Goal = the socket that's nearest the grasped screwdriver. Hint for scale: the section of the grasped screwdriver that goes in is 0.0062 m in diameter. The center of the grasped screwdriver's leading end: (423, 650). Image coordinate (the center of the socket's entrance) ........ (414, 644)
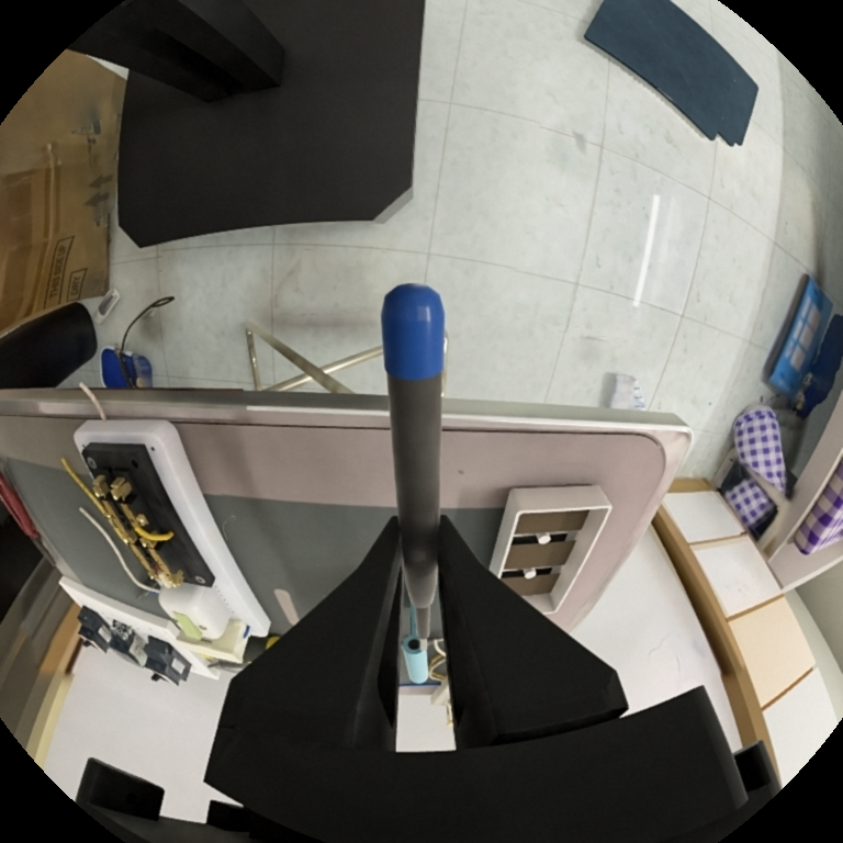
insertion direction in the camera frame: [0.04, 0.86, 0.50]
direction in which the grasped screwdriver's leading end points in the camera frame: [0.02, 0.81, 0.59]
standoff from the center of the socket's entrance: 3 mm
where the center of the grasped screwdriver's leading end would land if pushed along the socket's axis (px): (423, 652)
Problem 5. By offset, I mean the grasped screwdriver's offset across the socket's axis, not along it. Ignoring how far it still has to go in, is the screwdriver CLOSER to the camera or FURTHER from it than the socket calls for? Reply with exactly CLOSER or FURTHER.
CLOSER
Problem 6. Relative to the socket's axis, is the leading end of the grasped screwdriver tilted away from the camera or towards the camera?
away
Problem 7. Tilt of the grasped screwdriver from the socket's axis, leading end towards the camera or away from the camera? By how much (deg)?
6 degrees away
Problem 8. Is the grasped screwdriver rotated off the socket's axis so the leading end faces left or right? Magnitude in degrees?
1 degree left
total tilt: 6 degrees
